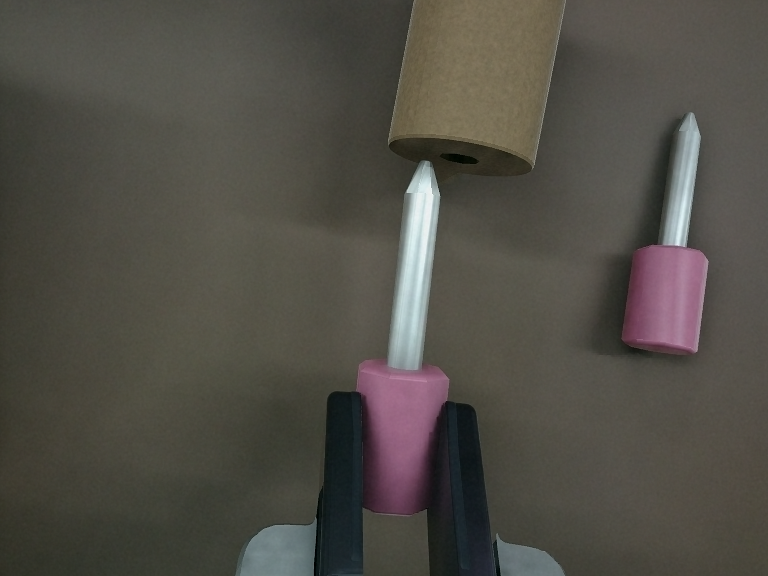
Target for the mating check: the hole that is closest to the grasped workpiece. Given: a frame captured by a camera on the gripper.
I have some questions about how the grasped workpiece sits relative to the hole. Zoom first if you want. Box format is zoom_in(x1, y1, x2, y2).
zoom_in(270, 80, 520, 330)
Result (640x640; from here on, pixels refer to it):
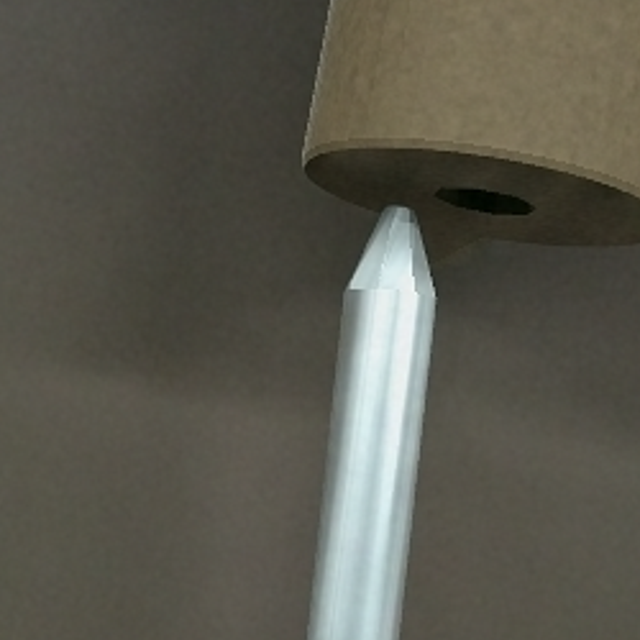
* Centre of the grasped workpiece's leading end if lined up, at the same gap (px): (479, 228)
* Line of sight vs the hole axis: 78 degrees
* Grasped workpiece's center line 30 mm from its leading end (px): (358, 582)
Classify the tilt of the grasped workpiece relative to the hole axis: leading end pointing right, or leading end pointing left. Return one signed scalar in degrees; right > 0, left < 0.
-4
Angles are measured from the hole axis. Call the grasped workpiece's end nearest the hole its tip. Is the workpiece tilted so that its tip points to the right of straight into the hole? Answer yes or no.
no
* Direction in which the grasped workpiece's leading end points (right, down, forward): [0.11, -0.99, -0.04]
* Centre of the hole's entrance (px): (484, 201)
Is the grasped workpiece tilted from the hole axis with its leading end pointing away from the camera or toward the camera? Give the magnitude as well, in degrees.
Toward, 1 degree
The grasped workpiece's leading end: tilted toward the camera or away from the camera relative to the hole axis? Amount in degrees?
Toward, 1 degree
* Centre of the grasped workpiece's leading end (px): (399, 207)
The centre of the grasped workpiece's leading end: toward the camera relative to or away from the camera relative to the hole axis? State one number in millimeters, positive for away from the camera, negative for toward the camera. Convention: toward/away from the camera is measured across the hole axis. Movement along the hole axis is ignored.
-2.9
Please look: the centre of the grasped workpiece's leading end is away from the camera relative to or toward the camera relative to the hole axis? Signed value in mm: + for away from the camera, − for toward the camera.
-2.9
